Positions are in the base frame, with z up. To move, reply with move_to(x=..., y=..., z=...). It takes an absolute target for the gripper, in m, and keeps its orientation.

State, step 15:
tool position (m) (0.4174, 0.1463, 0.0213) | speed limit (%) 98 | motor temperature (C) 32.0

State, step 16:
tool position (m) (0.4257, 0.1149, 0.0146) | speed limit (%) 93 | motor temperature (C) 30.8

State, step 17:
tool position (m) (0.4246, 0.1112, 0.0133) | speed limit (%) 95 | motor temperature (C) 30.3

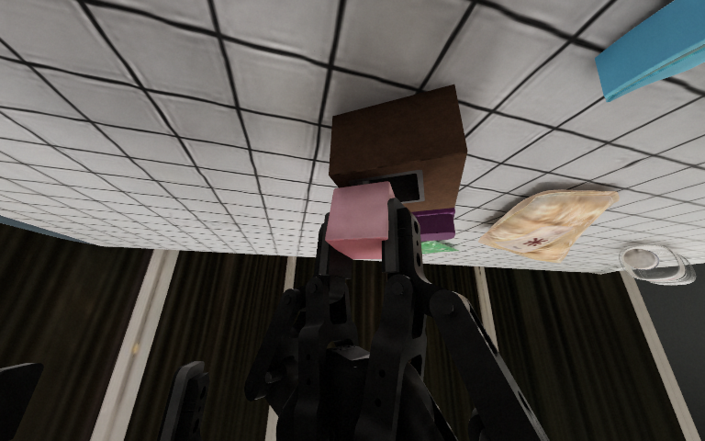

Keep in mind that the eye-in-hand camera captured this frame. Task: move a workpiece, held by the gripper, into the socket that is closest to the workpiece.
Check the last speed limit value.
95%

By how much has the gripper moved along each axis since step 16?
(-0.0011, -0.0037, -0.0013)
